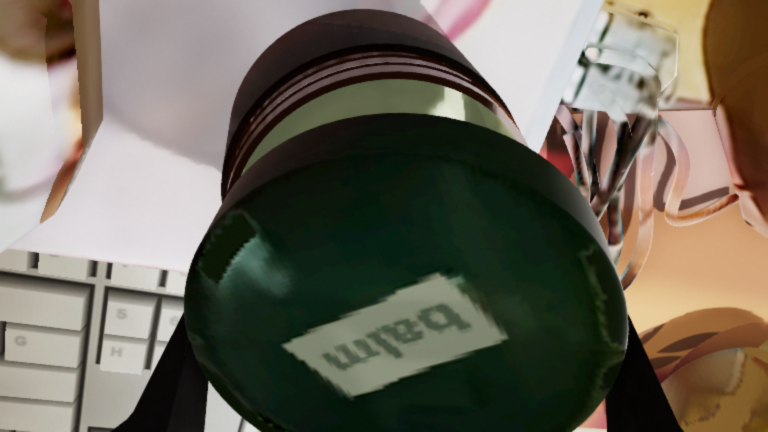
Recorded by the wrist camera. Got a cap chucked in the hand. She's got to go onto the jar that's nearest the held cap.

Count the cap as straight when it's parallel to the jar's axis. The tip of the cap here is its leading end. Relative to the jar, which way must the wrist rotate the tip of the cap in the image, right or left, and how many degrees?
Left, 14.1 degrees
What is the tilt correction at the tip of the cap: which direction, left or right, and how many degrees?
Left, 14.1°
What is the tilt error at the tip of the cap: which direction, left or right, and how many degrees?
Right, 14.1°
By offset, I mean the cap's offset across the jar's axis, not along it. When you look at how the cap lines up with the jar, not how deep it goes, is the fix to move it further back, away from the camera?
No
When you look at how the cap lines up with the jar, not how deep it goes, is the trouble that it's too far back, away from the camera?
Yes
